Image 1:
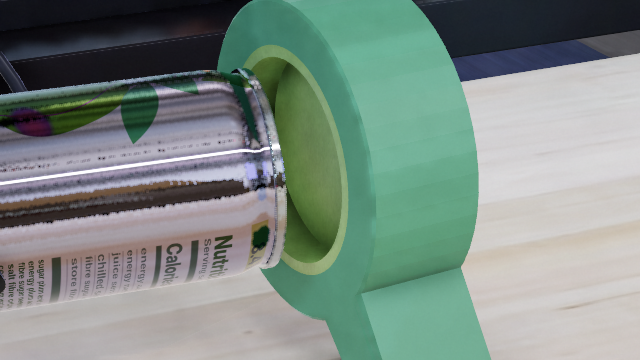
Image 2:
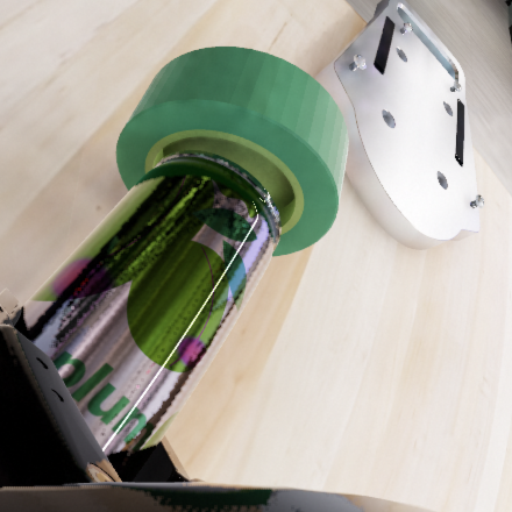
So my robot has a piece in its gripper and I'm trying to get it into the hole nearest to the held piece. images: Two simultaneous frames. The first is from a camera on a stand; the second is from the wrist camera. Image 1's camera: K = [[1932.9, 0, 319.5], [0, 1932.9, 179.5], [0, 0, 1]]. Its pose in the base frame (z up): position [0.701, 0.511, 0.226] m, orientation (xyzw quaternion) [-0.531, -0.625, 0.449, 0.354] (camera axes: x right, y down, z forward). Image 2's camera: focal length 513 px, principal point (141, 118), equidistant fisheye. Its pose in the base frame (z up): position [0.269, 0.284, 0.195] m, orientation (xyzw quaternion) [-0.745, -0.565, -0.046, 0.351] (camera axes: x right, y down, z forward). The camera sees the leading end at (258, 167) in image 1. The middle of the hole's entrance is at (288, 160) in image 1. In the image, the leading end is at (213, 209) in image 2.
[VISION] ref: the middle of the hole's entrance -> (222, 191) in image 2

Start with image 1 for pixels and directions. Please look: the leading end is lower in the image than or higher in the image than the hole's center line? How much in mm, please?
lower, 0.1 mm
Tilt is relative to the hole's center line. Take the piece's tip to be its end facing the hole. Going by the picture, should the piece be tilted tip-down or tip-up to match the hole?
tip-up
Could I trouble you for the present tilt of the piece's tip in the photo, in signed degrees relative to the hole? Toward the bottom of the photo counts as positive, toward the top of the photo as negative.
+5°
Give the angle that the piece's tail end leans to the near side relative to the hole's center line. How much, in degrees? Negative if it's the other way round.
-11
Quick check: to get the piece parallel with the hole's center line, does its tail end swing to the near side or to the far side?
near side
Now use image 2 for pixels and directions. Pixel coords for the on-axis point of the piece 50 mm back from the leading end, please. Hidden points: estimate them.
(136, 314)
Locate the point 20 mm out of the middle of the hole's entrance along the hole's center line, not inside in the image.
(205, 235)
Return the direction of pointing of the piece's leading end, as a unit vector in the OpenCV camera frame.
[0.54, -0.52, 0.67]
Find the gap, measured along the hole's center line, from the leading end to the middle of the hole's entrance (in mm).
8.7 mm
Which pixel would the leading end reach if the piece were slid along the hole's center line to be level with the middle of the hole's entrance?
(220, 191)
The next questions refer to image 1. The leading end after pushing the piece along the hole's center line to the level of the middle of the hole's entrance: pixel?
(287, 161)
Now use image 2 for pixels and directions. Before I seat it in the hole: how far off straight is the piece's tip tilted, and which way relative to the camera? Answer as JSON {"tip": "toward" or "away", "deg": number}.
{"tip": "away", "deg": 5}
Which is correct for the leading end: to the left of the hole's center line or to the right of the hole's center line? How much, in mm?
left, 0.4 mm
